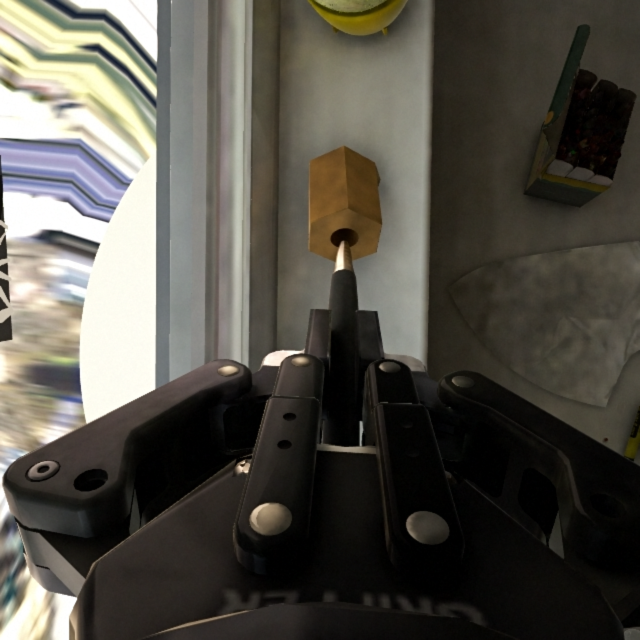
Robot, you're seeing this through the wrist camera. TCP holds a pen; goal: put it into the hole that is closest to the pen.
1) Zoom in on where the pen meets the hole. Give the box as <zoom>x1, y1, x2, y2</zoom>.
<zoom>300, 220, 400, 320</zoom>
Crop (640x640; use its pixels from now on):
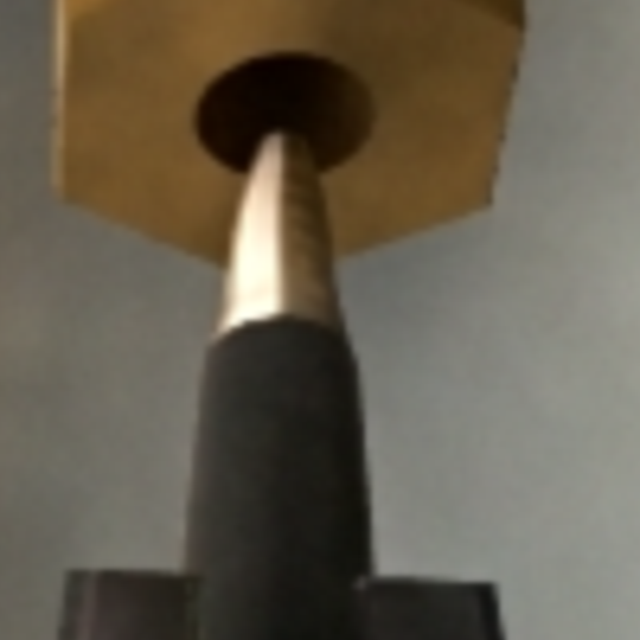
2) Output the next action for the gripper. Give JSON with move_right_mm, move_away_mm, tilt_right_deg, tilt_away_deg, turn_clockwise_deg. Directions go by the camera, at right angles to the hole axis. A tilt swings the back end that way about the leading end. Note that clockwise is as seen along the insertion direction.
{"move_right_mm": 0.3, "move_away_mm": -1.7, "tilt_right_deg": 3, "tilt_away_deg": 10, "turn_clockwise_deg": 0}
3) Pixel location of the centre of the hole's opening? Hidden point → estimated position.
(285, 117)
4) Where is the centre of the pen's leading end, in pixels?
(283, 150)
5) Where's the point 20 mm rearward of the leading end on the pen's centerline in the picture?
(280, 339)
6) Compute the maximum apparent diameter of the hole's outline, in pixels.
181
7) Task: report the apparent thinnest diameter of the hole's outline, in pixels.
126
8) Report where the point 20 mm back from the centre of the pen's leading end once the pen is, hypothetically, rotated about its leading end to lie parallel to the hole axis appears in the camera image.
(296, 376)
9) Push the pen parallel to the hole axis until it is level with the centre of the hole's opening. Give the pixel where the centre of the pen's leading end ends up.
(282, 135)
